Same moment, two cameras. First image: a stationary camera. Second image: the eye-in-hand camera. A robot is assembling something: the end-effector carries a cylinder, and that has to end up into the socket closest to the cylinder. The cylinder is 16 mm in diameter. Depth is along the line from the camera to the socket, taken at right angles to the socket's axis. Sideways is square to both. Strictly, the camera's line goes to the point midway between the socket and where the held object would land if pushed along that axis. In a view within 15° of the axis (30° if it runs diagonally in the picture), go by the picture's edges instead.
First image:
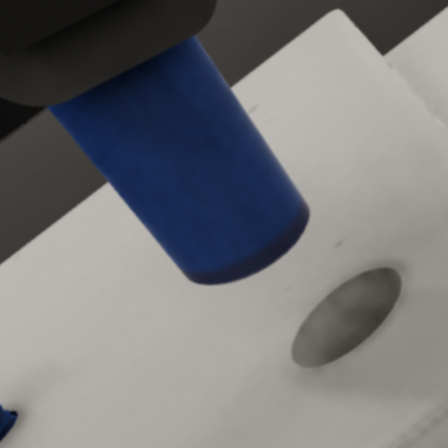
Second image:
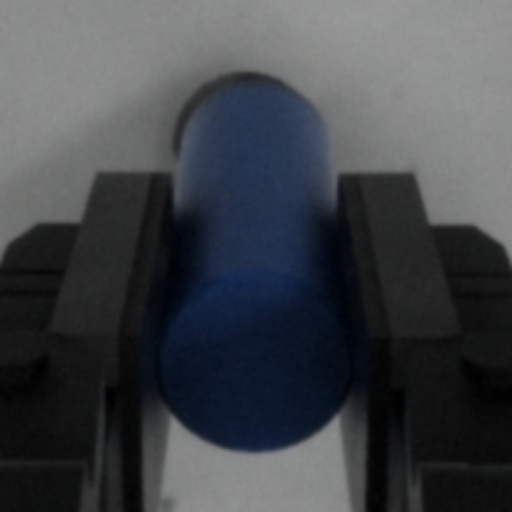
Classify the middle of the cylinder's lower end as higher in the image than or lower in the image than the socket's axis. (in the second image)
Higher

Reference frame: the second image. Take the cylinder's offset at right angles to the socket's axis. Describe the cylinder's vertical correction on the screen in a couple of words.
Move it down

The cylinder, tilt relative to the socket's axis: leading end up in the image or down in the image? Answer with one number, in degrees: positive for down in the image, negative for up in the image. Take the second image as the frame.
-9

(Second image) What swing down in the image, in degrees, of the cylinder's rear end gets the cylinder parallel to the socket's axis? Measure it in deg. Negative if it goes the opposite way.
-9

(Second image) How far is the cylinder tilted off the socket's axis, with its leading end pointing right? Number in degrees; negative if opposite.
5

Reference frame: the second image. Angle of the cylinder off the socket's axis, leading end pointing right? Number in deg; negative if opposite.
5

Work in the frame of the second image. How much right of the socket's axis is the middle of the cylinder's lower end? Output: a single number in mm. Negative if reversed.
-0.1

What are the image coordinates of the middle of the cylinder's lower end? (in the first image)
(249, 242)

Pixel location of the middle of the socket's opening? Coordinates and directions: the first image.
(345, 315)

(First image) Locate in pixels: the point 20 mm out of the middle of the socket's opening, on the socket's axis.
(224, 192)

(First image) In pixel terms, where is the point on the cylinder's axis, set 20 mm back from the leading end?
(134, 87)

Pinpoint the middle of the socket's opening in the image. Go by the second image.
(245, 144)

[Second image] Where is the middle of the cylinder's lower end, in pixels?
(256, 149)

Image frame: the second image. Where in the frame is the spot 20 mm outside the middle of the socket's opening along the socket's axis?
(262, 178)

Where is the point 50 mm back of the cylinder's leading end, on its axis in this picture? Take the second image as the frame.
(255, 364)

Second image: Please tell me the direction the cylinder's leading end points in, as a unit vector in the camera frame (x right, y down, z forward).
[0.01, -0.28, 0.96]

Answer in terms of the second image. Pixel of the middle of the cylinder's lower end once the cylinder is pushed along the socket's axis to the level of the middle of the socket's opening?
(244, 127)

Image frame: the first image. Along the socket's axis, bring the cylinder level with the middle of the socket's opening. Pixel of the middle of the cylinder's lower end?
(332, 325)
